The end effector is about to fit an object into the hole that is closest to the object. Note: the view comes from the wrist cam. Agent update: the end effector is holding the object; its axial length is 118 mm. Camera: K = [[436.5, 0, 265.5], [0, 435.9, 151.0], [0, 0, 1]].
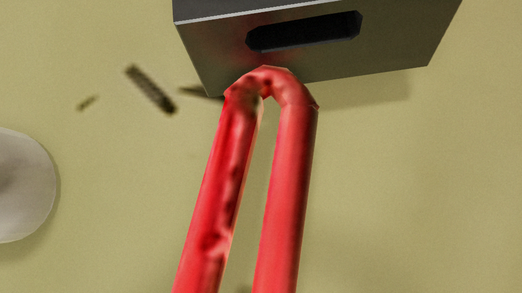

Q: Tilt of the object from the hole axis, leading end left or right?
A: right
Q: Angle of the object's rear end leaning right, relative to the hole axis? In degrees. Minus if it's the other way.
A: -17
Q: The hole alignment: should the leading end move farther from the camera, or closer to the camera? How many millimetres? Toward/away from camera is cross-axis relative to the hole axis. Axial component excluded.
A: 10.8 mm closer
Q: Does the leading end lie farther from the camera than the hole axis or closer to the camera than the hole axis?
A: farther
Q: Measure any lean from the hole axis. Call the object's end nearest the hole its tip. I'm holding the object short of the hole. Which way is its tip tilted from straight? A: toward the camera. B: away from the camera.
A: B
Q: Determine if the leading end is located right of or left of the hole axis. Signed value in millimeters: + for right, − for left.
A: -6.9
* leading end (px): [276, 68]
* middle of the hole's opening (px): [302, 33]
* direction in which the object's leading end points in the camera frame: [0.19, -0.92, 0.36]
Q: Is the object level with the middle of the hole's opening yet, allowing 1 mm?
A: yes
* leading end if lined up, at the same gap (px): [303, 37]
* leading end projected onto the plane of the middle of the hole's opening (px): [275, 64]
